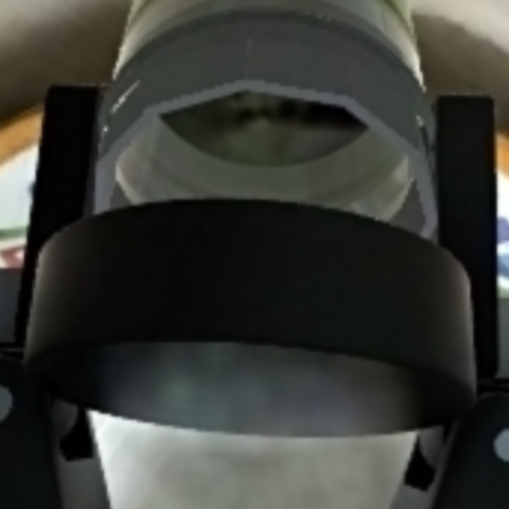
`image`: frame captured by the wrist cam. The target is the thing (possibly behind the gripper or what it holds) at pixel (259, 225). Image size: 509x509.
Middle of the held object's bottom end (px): [249, 289]
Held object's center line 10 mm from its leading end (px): [244, 369]
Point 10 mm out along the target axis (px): [255, 284]
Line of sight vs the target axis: 45.1°
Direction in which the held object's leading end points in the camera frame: [0.09, -0.92, 0.37]
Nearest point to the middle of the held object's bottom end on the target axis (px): [255, 286]
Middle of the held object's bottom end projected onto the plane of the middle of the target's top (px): [253, 228]
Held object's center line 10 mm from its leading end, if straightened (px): [244, 357]
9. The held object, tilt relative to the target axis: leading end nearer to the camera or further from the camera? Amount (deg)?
20.0° nearer
